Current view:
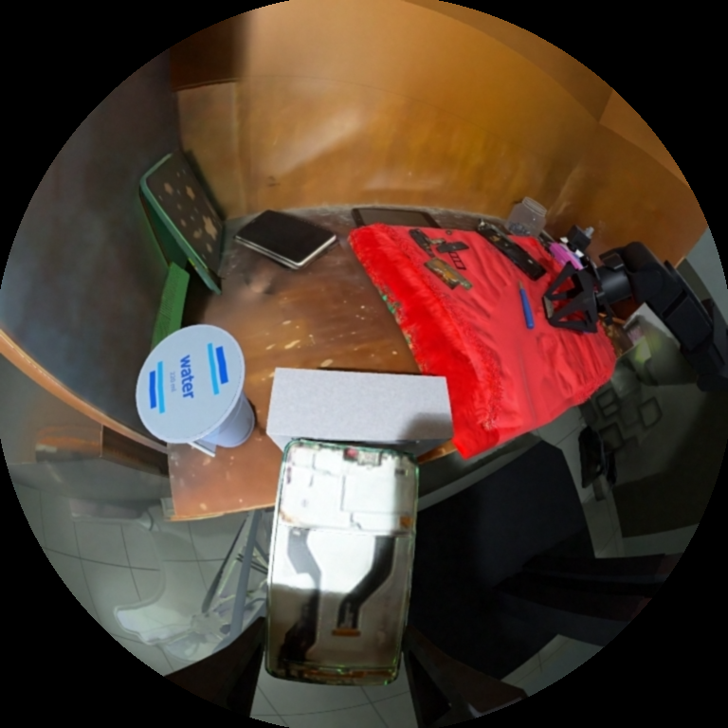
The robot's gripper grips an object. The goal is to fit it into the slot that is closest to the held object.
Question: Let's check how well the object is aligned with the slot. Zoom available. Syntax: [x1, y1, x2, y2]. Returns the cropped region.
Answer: [140, 300, 500, 660]
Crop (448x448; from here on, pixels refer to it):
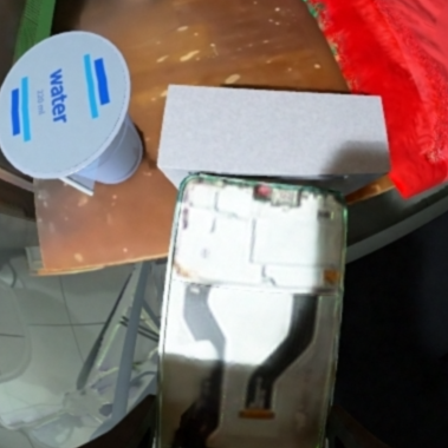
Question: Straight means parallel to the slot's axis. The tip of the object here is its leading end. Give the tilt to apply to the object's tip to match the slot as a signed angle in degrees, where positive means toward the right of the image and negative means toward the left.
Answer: -5°
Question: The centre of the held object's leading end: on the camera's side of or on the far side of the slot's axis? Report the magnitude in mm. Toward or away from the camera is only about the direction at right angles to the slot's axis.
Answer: Unclear from this view: somewhere between 13 mm to the camera's side and 2 mm to the camera's side. A closer look or another angle would help.
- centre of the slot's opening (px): (269, 177)
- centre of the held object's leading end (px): (265, 183)
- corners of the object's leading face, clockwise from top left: (189, 171), (340, 188), (336, 190), (191, 174)
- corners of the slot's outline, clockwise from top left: (187, 171), (349, 175), (344, 179), (189, 175)
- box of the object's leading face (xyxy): [189, 171, 340, 190]
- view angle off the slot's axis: 78°
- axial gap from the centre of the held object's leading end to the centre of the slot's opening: 4 mm
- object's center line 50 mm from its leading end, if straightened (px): (265, 300)
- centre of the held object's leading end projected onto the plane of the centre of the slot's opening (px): (265, 173)
